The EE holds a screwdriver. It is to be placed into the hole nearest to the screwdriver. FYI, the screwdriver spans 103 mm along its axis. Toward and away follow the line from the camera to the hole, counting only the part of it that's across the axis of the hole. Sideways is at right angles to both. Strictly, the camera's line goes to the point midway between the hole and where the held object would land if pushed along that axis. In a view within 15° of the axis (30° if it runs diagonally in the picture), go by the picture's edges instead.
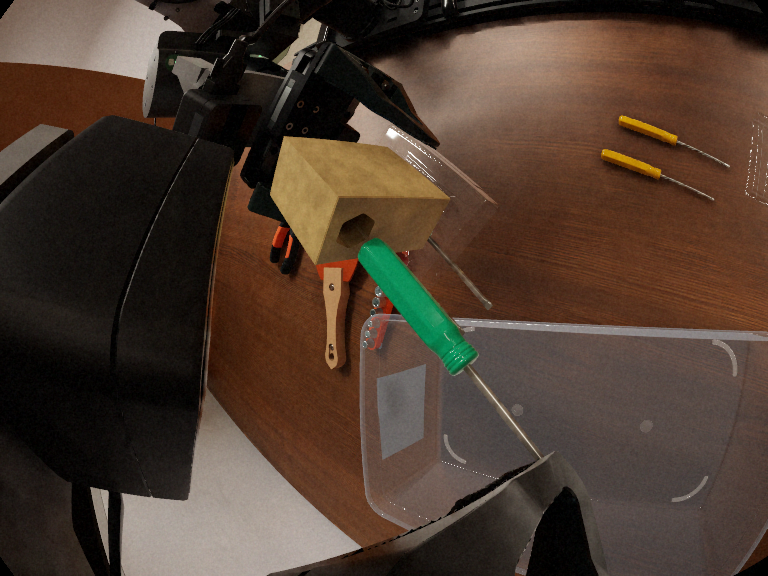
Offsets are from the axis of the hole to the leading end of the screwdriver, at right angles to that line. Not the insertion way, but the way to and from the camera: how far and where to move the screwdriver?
1.8 mm closer to the camera
